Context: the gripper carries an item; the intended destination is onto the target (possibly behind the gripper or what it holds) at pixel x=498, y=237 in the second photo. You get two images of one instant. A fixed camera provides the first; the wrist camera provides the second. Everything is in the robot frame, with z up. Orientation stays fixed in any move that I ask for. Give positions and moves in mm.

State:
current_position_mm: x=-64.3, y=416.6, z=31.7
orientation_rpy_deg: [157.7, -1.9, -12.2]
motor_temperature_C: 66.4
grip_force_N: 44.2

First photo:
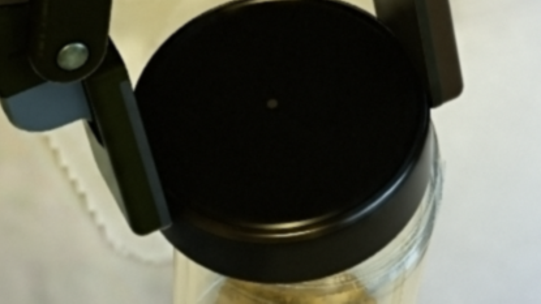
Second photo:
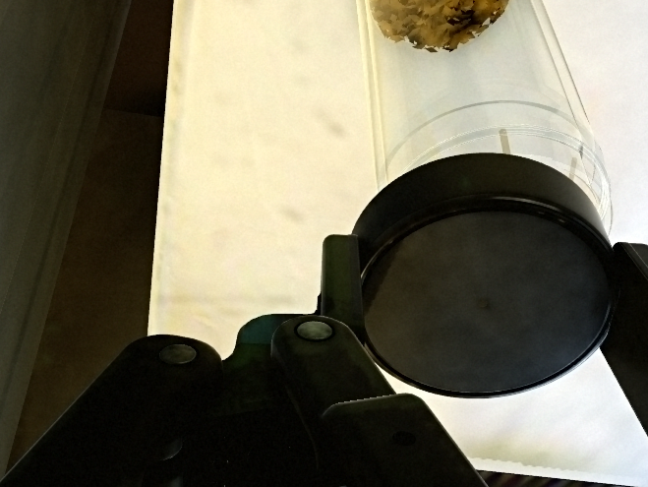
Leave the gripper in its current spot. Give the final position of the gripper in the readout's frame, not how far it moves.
x=-64.3, y=416.6, z=31.7
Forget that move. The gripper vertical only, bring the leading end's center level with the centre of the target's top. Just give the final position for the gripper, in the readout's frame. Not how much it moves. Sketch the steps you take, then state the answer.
Now at x=-64.3, y=416.6, z=31.7
Move by x=0.0, y=0.0, z=-4.7
x: -64.3 + 0.0 = -64.3
y: 416.6 + 0.0 = 416.6
z: 31.7 - 4.7 = 27.0
So: x=-64.3, y=416.6, z=27.0
